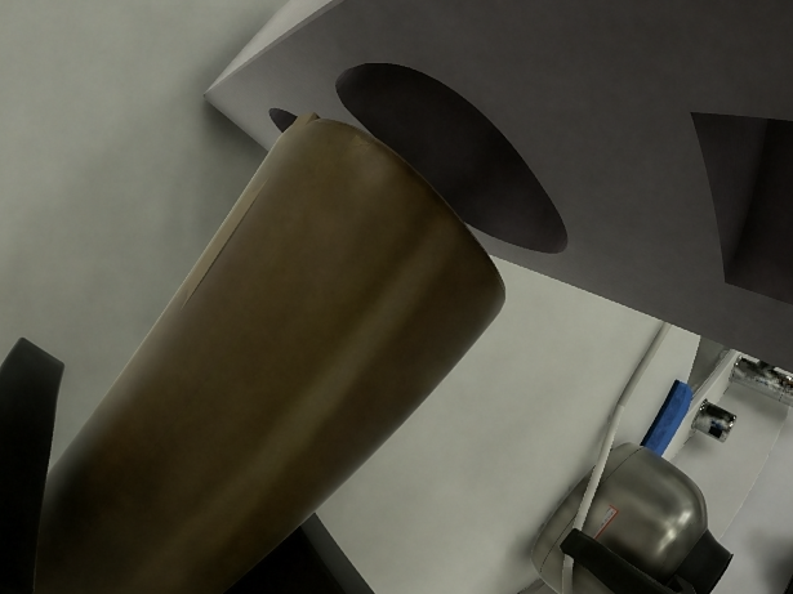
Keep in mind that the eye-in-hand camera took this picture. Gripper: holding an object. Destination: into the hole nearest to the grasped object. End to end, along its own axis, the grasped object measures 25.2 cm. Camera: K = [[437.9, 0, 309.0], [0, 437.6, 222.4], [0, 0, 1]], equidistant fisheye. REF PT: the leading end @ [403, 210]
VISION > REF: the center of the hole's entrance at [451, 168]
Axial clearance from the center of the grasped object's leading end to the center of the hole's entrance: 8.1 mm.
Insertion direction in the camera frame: [0.60, -0.79, 0.07]
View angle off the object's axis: 73°
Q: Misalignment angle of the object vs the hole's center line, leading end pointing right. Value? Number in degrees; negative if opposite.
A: +1
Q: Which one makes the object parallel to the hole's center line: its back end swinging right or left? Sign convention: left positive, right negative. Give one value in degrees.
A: -1
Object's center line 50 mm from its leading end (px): [153, 509]
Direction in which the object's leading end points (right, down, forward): [0.63, -0.77, 0.14]
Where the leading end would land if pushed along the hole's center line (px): [439, 159]
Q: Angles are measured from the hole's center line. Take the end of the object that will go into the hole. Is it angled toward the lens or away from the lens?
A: Away from the lens
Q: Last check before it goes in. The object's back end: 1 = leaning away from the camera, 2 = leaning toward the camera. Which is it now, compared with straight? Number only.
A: 2
